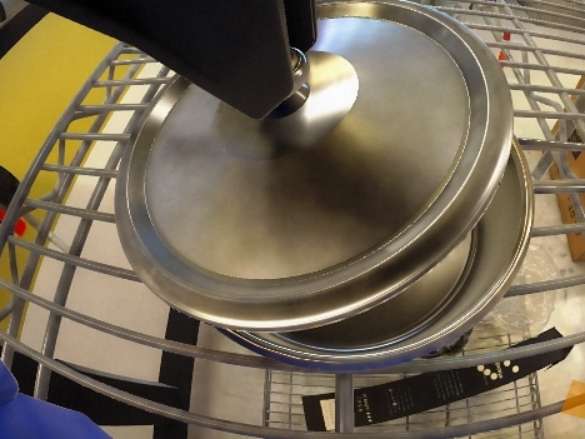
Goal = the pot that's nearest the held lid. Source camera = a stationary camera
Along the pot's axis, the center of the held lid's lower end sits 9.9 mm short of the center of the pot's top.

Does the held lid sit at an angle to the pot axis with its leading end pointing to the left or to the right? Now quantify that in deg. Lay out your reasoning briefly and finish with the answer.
Leading end at (288,111)
10 mm back along its center line: (273,79)
If it were straight, that would be at (283,78)
The difference has a component of 10.5 px to the left
At about 4.57 px/mm, that's 10.5 / 4.57 = 2.3 mm
Its top leans asin(2.3 / 10) = 13° that way, so its leading end points to the right
Answer: right, 13 degrees

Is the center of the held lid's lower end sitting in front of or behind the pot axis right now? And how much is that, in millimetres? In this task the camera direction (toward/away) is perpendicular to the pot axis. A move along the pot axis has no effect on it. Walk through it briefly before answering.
Leading end at (288,111), pot at (342,154)
Gap along the axis ≈ 9.9 mm
Pushed straight on, it lands at (293,140)
Its miss has a component of 19.0 px away from the viewer
Scale that way ≈ 3.02 px/mm
Offset = 19.0 / 3.02 = 6.3 mm
Answer: behind, 6.3 mm
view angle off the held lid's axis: 51 degrees
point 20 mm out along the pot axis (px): (342,91)
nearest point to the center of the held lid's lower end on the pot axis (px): (342,125)
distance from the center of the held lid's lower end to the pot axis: 13.6 mm
